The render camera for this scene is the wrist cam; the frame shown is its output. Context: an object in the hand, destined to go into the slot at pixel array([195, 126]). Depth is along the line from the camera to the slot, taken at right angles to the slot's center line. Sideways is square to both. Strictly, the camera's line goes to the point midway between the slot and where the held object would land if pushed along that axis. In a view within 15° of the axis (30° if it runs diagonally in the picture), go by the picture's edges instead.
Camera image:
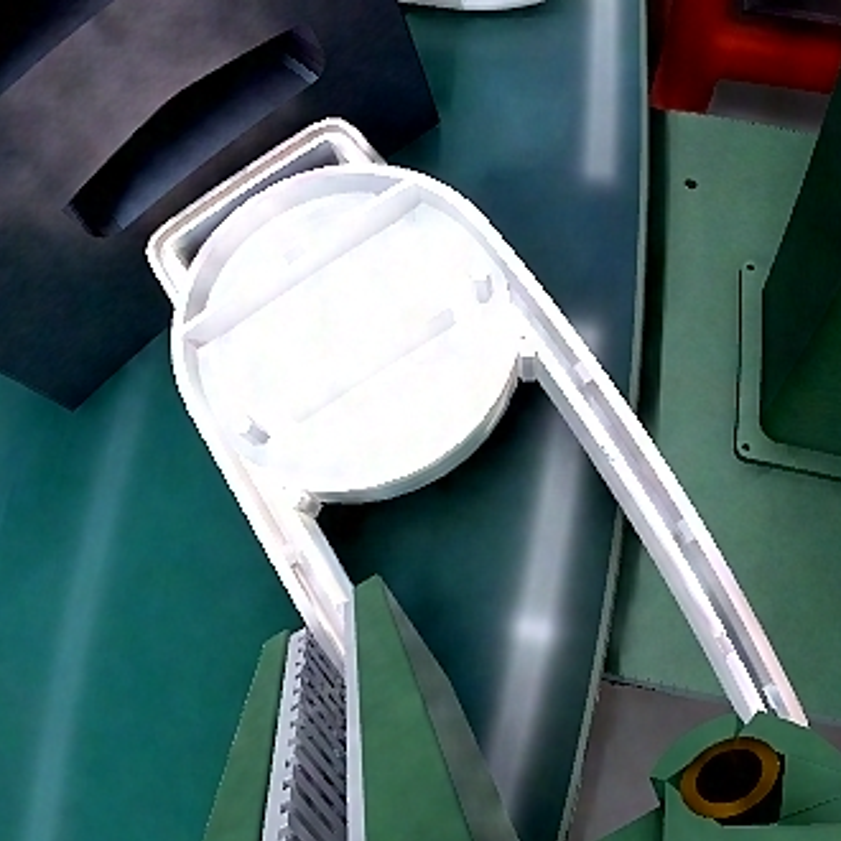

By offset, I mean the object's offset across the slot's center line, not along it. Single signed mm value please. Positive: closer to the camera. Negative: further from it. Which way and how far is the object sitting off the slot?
-15.4
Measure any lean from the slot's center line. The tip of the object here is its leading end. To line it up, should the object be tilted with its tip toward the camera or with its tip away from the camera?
Tilt it 5° with its tip away from the camera.
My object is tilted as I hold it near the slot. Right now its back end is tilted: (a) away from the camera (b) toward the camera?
a
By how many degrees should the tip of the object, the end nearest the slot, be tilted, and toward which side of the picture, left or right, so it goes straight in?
6° to the left
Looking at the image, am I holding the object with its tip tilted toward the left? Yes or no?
No
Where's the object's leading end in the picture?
(245, 186)
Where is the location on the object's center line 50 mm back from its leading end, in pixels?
(371, 365)
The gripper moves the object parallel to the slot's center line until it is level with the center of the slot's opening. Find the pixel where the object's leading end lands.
(229, 170)
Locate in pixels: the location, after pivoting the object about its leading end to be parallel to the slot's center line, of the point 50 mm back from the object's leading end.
(386, 339)
